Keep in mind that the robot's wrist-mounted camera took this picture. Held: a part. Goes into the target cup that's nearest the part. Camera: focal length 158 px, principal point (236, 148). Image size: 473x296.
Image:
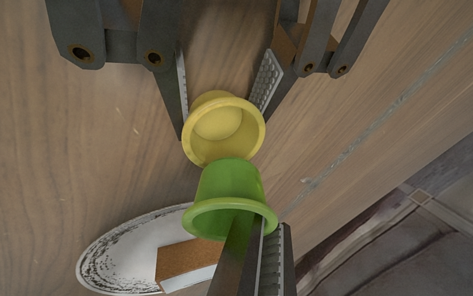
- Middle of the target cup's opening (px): (226, 140)
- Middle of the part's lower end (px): (231, 174)
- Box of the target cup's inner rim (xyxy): [190, 106, 259, 167]
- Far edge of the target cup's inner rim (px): (235, 164)
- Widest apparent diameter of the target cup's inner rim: 72 px
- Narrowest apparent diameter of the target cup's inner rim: 58 px
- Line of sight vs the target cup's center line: 37°
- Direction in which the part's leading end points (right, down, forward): [-0.01, -0.68, 0.73]
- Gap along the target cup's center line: 8.8 mm
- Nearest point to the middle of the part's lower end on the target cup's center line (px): (230, 148)
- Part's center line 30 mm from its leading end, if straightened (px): (245, 214)
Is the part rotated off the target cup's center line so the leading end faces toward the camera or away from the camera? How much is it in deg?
Toward, 1°
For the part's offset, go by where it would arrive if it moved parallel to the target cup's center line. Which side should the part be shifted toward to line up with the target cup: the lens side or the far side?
the lens side
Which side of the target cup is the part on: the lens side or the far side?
the far side
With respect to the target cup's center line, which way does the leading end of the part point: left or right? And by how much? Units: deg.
Right, 17°
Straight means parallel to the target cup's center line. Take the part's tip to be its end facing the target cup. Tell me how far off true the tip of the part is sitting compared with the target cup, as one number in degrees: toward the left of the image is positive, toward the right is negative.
-17°
